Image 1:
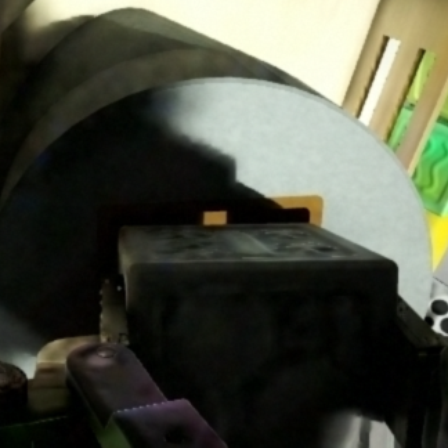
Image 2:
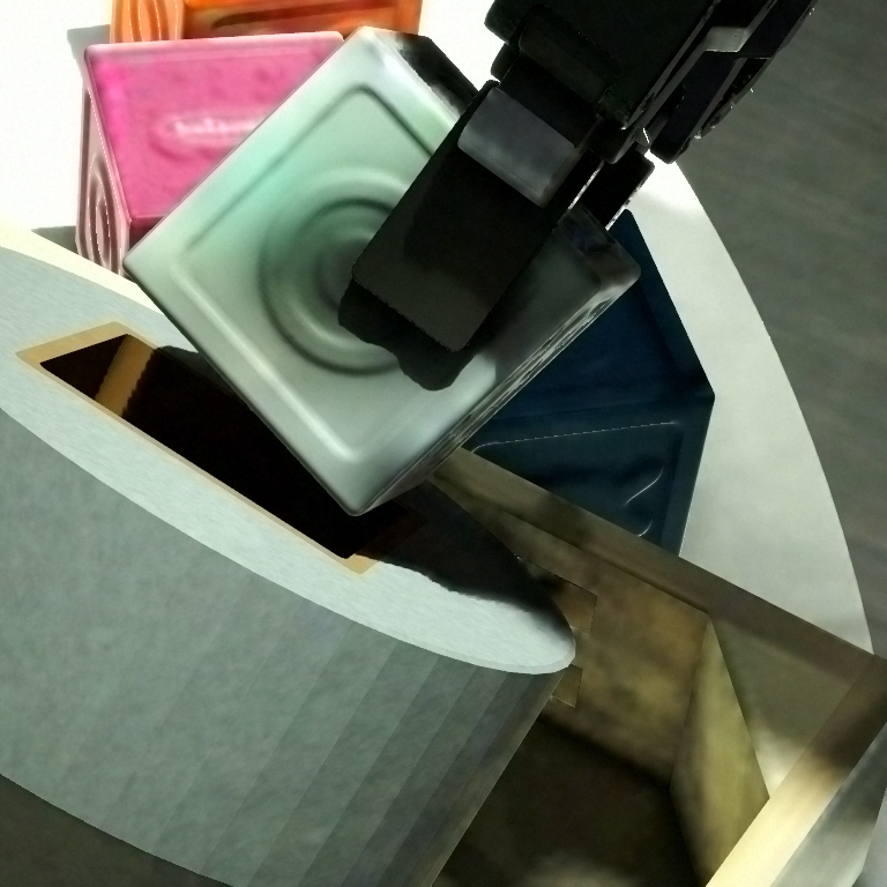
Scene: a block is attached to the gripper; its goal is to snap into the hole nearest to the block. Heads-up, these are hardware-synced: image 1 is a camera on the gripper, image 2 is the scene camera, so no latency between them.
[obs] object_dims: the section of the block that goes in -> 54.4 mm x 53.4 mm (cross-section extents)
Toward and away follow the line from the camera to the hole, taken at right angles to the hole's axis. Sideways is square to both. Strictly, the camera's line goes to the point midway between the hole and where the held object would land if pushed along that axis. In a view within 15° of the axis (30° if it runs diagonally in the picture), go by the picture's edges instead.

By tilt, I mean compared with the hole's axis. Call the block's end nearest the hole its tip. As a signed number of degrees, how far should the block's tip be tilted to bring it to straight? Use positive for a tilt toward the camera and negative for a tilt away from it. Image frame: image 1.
+15°
